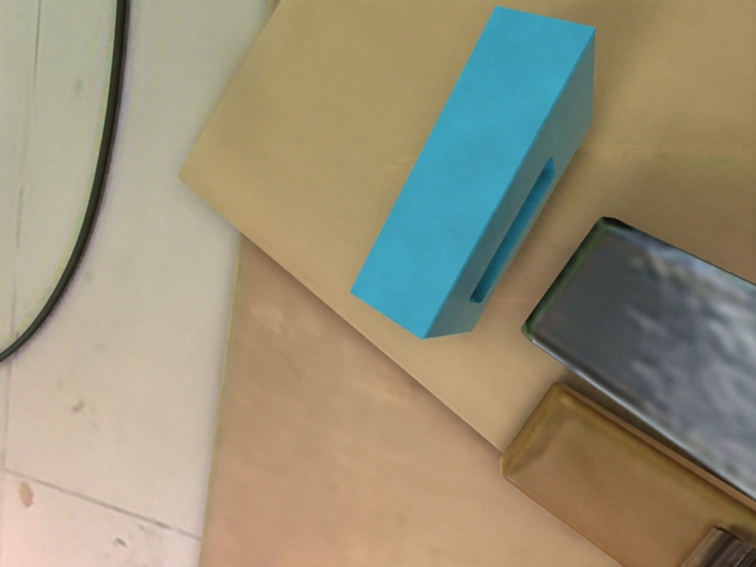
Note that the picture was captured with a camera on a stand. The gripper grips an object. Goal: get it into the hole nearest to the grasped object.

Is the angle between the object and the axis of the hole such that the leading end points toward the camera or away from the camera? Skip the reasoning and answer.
Away
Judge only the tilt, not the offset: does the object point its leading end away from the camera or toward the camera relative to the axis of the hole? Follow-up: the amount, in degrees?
Away, 7 degrees
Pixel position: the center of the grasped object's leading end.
[561, 276]
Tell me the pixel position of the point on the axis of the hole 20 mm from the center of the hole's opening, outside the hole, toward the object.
[560, 257]
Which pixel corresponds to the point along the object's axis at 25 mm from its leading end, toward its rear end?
[618, 310]
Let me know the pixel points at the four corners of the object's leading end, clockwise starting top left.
[600, 213], [604, 224], [527, 331], [517, 330]
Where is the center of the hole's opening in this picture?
[513, 235]
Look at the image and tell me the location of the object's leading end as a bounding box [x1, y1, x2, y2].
[517, 213, 604, 331]
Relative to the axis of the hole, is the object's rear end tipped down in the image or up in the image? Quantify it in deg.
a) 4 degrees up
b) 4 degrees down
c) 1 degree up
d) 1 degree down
b
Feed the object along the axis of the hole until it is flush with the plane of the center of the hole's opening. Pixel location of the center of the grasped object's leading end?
[513, 253]
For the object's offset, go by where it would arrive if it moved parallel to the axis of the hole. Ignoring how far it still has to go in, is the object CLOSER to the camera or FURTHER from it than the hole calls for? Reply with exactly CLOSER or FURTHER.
FURTHER
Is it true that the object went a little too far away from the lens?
Yes
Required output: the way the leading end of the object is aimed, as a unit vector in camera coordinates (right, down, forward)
[-0.67, -0.54, 0.51]
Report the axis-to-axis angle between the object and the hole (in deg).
8 degrees
